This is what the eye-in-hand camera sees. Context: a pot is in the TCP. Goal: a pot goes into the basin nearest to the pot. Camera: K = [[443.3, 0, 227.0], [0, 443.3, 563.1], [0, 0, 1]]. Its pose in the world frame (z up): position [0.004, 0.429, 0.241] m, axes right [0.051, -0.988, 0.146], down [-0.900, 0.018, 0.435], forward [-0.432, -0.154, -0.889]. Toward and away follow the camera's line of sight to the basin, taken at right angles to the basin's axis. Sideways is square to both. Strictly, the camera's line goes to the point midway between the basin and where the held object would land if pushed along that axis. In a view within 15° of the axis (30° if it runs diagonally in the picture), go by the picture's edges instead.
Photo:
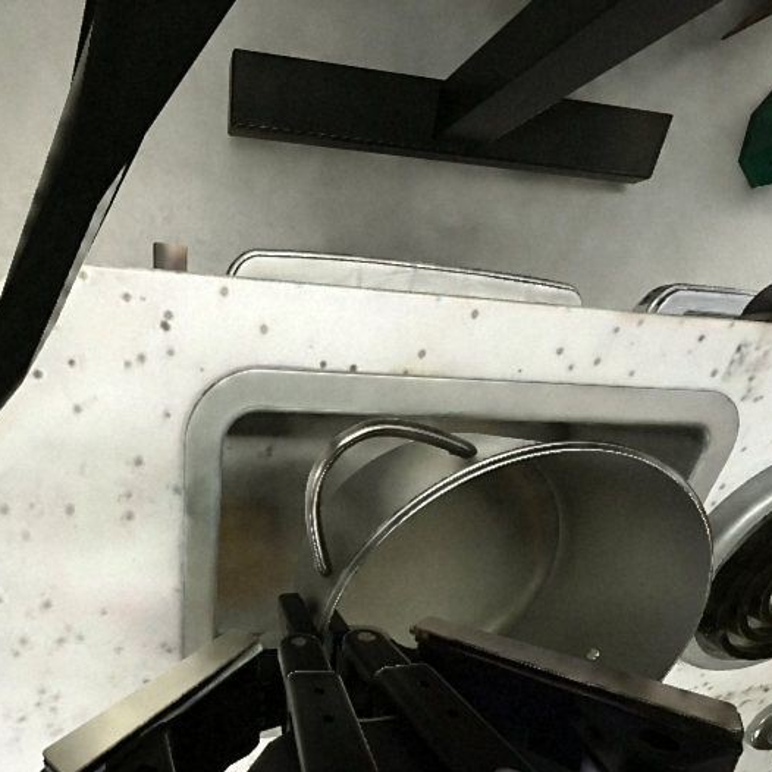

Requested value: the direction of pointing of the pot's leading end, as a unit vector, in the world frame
[-0.01, -0.06, -1.00]

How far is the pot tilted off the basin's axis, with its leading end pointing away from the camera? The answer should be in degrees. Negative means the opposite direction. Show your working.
If it were straight, the pot would be seen about 41° from end-on
It's seen about 38° from end-on
Its tail end leans 41 - 38 = 3° nearer to the camera, so its leading end points further from the camera
=> 3

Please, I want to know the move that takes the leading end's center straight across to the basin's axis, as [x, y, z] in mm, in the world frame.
[-17.3, -22.9, 0.0]

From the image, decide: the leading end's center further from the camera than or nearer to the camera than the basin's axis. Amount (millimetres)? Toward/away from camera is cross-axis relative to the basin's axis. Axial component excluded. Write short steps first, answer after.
Leading end at (419, 564), basin at (444, 588)
Gap along the axis ≈ 8.5 mm
Pushed straight in, it lands at (409, 556)
Its miss has a component of 47.2 px nearer to the camera
Scale that way ≈ 1.65 px/mm
Offset = 47.2 / 1.65 = 28.6 mm
=> Nearer, 28.6 mm

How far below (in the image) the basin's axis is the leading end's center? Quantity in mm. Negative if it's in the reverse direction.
-0.8

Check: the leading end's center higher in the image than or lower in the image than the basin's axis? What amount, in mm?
Higher, 0.8 mm
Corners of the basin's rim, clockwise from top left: (223, 409), (719, 426), (579, 698), (209, 726)
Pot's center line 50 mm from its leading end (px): (488, 627)
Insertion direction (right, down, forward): [-0.15, -0.43, 0.89]
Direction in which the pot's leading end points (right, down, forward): [-0.09, -0.43, 0.90]
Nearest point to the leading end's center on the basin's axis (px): (454, 597)
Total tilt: 3 degrees
